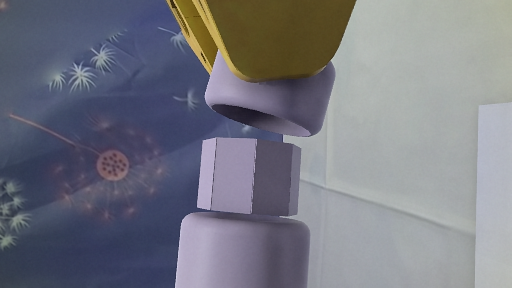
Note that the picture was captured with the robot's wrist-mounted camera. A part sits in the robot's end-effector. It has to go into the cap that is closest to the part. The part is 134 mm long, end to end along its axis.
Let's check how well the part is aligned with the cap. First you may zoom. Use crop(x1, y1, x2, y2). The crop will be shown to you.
crop(130, 8, 410, 288)
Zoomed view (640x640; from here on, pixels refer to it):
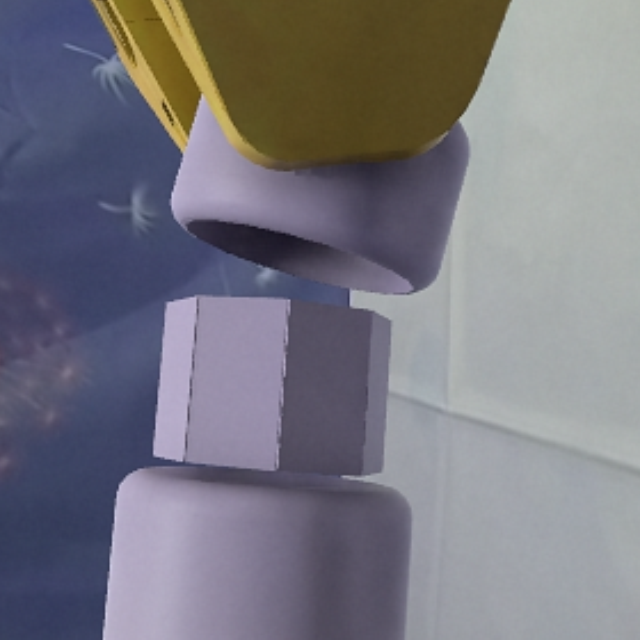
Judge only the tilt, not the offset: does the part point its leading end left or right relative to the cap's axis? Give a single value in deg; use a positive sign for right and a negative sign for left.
-11
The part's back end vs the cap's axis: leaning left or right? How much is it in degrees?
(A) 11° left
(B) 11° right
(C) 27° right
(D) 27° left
B
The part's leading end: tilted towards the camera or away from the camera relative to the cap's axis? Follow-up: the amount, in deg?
Away, 1°
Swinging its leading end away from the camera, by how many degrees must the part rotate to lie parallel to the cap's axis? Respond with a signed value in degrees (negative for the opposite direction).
-1
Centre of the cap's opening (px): [299, 258]
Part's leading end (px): [280, 311]
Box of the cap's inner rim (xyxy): [185, 219, 413, 292]
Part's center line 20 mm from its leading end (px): [258, 585]
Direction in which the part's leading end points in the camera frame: [0.08, -0.99, 0.11]
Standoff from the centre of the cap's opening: 4.7 mm
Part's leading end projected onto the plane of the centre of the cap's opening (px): [297, 252]
